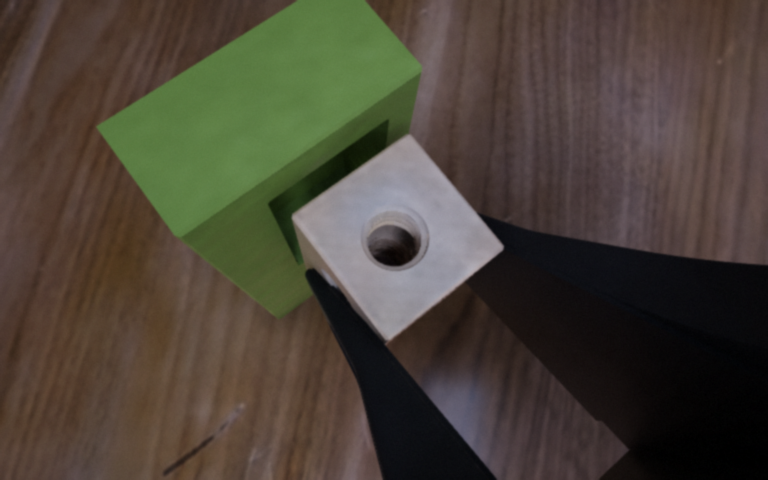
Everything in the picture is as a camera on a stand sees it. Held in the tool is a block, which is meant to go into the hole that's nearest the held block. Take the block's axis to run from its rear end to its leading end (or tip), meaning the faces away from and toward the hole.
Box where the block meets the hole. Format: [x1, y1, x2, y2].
[140, 10, 520, 390]
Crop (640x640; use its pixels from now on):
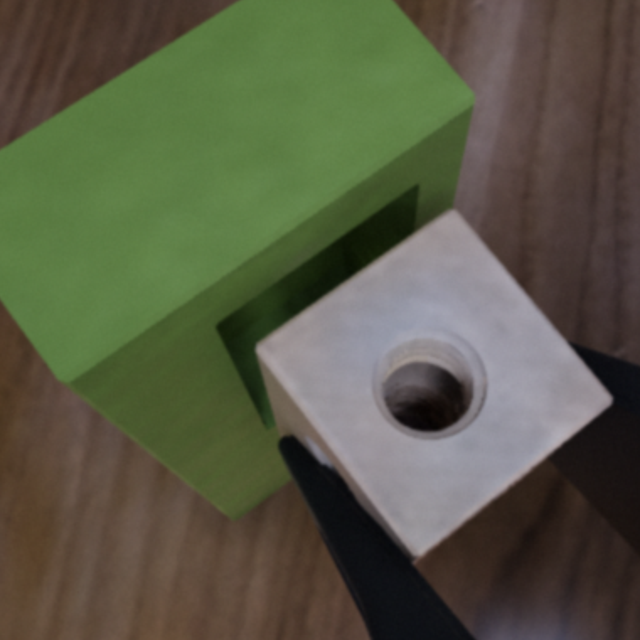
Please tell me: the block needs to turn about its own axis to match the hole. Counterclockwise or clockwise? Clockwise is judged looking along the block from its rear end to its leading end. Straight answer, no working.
Counterclockwise
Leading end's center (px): (351, 348)
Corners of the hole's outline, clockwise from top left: (214, 325), (420, 181), (401, 332), (267, 431)
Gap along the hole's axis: 5.7 mm
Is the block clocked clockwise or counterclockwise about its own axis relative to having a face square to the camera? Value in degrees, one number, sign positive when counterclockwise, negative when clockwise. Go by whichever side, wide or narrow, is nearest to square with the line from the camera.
-11
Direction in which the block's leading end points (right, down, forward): [-0.62, -0.77, 0.15]
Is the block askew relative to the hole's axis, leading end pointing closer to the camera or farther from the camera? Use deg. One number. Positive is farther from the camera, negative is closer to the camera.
-1
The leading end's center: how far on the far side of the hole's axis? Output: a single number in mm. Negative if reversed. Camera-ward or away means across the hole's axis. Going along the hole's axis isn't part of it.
-5.5
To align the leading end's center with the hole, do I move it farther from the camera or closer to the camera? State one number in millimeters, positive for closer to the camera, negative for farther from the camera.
-5.5
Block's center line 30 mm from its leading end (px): (479, 510)
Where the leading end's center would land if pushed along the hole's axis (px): (327, 318)
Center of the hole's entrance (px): (329, 329)
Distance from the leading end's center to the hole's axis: 5.6 mm
